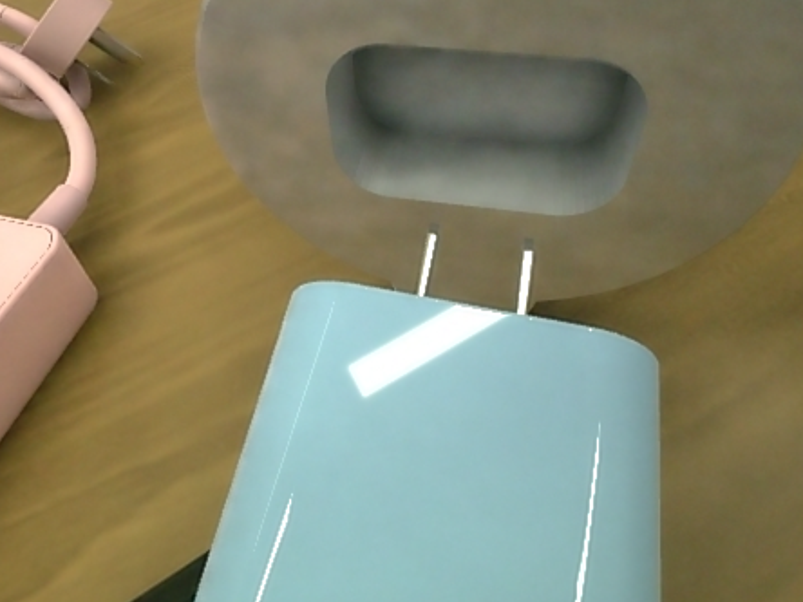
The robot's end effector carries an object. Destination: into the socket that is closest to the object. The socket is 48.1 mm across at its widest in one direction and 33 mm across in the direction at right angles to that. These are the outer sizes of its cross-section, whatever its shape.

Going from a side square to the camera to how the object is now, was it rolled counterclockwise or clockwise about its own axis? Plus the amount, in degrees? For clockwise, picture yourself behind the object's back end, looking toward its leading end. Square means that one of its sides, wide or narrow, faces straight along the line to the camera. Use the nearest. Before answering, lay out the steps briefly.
Across its leading end, its midline runs from x=429, y=227 to x=533, y=244
Square to the camera, that would run from x=429, y=226 to x=533, y=244
So it's rolled about 1° counterclockwise
Answer: counterclockwise, 1°

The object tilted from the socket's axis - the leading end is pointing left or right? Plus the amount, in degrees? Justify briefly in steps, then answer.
Leading end at x=480, y=235
30 mm back along its center line: x=444, y=464
If it were straight, that would be at x=458, y=453
The difference has a component of 12.4 px left
At about 9.24 px/mm, that's 12.4 / 9.24 = 1.3 mm
Its back end leans asin(1.3 / 30) = 2° that way, so its leading end points right
Answer: right, 2°

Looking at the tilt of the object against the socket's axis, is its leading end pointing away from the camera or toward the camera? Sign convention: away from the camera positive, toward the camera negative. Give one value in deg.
-10

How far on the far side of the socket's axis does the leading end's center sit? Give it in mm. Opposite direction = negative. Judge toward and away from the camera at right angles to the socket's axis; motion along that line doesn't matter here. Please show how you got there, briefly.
Leading end at x=480, y=235, socket at x=476, y=137
Gap along the axis ≈ 19.6 mm
Pushed straight in, it lands at x=490, y=139
Its miss has a component of 1.1 px away from the camera
Scale that way ≈ 4.66 px/mm
Offset = 1.1 / 4.66 = 0.2 mm
Answer: 0.2
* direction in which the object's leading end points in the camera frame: [0.23, -0.82, 0.53]
